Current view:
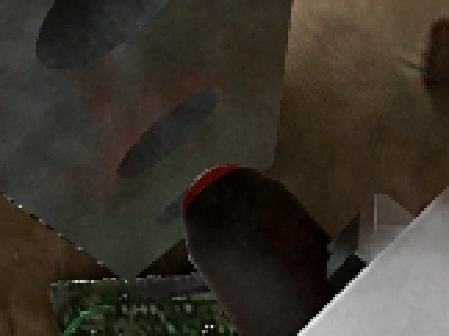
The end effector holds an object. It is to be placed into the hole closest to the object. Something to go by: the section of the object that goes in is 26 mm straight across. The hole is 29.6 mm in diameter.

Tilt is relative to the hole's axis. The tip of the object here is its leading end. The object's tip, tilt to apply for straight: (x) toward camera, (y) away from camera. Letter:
x

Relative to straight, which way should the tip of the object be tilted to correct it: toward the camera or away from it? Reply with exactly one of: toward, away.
toward

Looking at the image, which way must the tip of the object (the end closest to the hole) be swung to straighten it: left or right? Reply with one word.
left

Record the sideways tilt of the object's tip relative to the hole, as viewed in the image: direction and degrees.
Right, 3°
